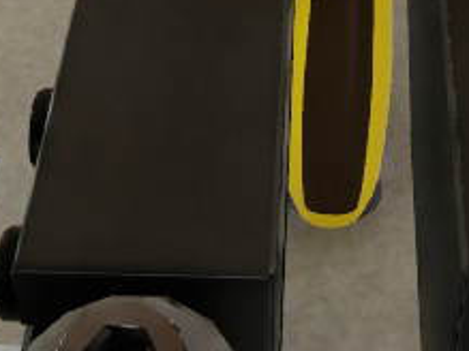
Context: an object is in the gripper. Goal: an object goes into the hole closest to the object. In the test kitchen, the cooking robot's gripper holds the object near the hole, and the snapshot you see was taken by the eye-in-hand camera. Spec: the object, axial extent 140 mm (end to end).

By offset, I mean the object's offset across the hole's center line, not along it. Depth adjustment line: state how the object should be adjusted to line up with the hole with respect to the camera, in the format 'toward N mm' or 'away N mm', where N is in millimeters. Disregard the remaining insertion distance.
away 5.1 mm
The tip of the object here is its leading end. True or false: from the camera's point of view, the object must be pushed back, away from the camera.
True
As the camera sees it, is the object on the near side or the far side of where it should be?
the near side
